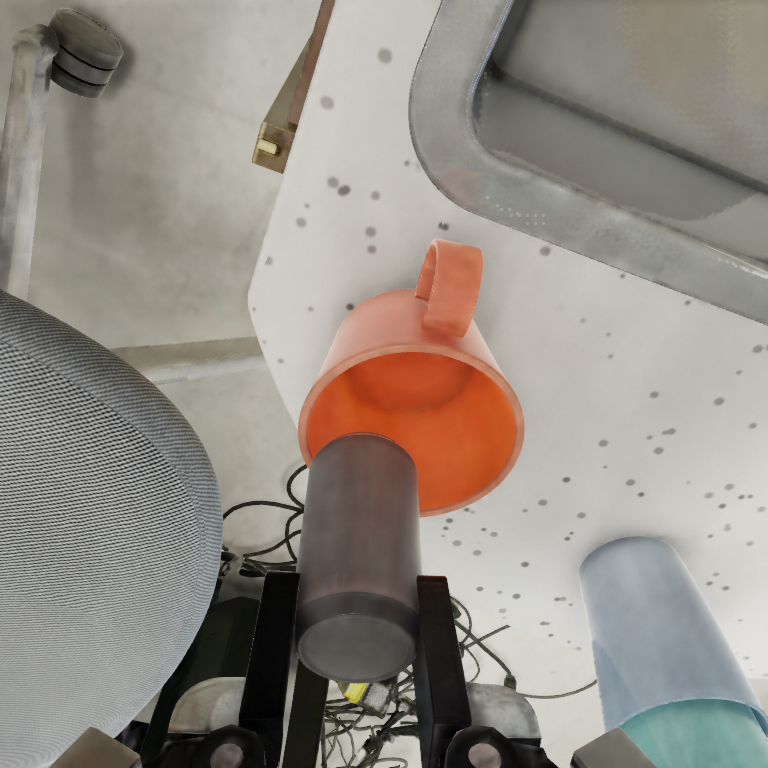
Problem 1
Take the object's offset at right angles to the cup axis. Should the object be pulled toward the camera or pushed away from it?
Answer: pulled
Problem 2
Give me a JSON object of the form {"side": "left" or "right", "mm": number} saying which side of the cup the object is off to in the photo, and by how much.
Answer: {"side": "left", "mm": 12.2}
